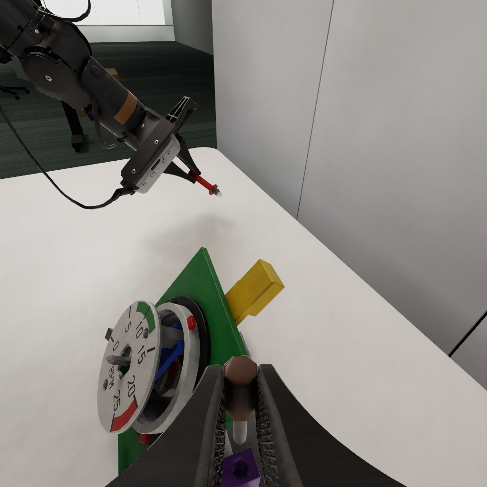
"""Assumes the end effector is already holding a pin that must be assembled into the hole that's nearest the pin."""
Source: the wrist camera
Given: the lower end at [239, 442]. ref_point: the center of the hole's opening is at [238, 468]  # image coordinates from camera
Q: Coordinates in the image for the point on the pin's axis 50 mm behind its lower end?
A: [240, 384]
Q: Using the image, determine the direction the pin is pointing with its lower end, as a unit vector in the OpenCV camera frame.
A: [-0.01, 0.82, 0.58]
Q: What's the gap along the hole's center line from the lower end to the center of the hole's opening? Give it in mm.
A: Can't tell exactly from nearly end-on: roughly 15 to 35 mm. A look from the side would help.
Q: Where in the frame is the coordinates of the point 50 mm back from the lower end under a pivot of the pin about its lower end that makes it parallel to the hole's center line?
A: [240, 393]
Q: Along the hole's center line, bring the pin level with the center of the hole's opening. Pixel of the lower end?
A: [239, 461]
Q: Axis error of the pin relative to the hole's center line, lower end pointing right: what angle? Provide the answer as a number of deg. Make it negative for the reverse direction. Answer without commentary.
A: 0
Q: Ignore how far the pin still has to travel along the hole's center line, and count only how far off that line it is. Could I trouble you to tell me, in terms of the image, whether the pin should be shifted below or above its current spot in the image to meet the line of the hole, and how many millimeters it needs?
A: Below, 2.8 mm
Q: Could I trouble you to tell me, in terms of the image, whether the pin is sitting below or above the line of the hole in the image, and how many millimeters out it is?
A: Above, 2.8 mm
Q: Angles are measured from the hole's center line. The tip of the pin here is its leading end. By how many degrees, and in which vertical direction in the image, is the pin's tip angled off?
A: 4° down
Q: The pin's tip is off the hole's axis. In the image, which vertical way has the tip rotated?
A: Down
